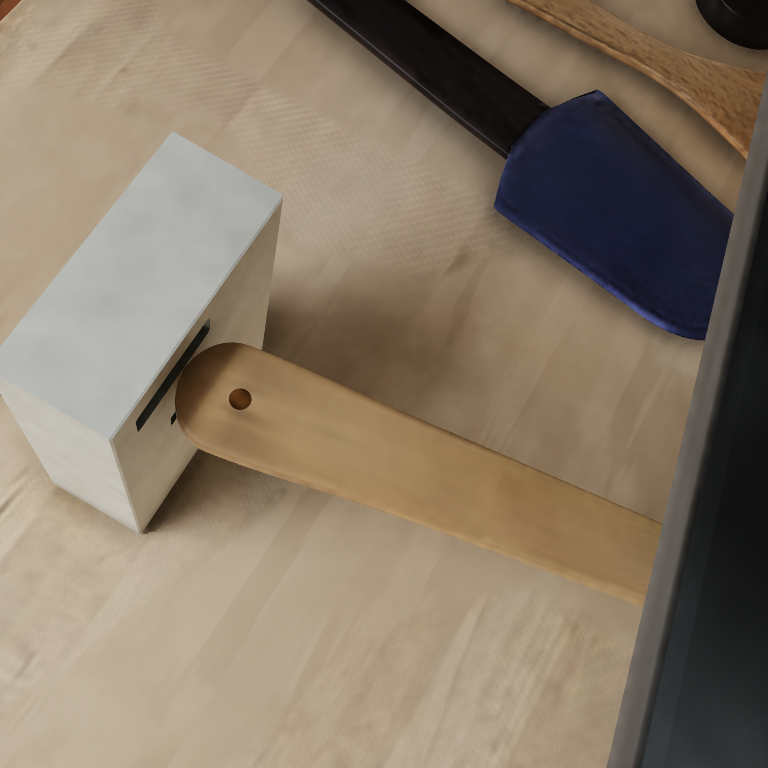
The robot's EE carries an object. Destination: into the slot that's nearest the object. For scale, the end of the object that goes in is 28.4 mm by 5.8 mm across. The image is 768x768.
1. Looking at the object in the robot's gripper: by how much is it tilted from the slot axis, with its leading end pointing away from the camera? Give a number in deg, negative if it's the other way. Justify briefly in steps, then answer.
If it were straight, the object would be seen about 78° from end-on
It's seen about 83° from end-on
Its back end leans 83 - 78 = 5° further from the camera, so its leading end points nearer to the camera
Answer: -5

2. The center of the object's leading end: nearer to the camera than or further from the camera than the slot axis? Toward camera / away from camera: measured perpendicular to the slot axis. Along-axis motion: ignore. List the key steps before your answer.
Leading end at (180, 379), slot at (174, 373)
Gap along the axis ≈ 0.8 mm
Pushed straight in, it lands at (177, 377)
Its miss has a component of 4.8 px further from the camera
Scale that way ≈ 0.89 px/mm
Offset = 4.8 / 0.89 = 5.4 mm
Answer: Further

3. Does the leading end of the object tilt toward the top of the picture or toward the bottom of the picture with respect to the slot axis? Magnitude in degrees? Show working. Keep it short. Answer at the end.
Leading end at (180, 379)
50 mm back along its center line: (367, 453)
If it were straight, that would be at (355, 481)
The difference has a component of 30.4 px toward the top of the picture
At about 4.04 px/mm, that's 30.4 / 4.04 = 7.5 mm
Its back end leans asin(7.5 / 50) = 9° that way, so its leading end points toward the bottom of the picture
Answer: 9 degrees down

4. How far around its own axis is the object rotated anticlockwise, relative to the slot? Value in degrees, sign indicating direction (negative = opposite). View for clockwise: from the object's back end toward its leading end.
1
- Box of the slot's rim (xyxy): [135, 315, 210, 433]
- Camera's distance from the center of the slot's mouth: 24.0 cm
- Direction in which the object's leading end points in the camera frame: [-0.92, -0.37, -0.07]
